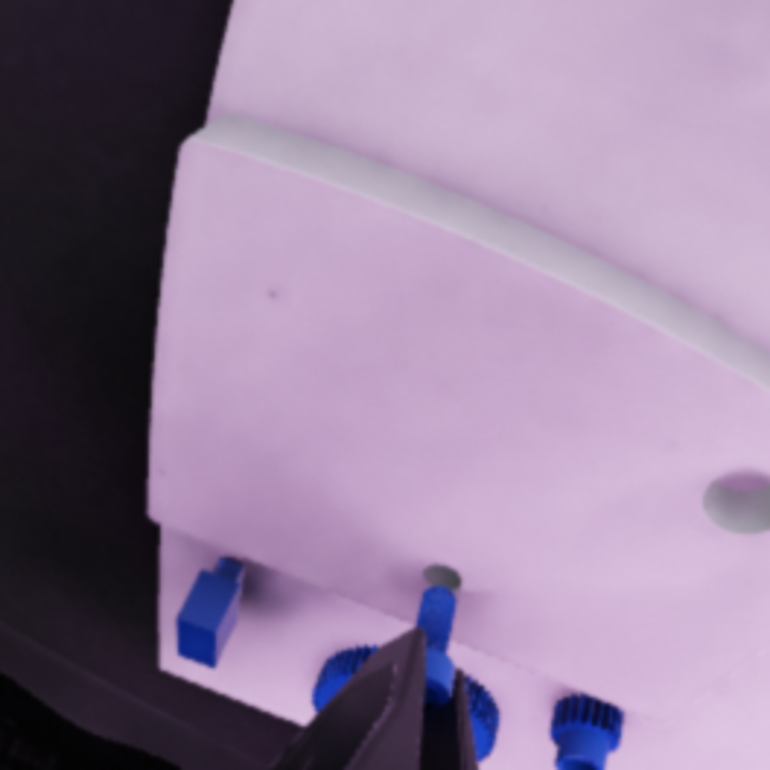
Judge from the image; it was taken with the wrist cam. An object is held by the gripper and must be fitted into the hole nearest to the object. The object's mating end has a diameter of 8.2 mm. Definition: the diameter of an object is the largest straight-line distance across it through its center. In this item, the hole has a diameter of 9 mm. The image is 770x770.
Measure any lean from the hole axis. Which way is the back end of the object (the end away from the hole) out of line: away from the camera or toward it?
Toward it
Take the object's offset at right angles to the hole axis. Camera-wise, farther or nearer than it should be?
Farther
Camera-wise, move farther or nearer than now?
Nearer
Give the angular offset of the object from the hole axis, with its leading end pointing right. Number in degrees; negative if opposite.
-5
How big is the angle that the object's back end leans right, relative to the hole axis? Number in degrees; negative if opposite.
5
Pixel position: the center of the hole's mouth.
(442, 578)
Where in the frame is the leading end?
(439, 597)
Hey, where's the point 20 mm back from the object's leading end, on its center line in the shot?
(427, 664)
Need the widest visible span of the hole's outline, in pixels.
39 px
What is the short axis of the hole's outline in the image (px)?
24 px
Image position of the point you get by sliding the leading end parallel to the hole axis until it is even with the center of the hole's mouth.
(443, 586)
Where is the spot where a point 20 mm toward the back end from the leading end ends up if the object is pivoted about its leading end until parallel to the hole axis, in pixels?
(417, 667)
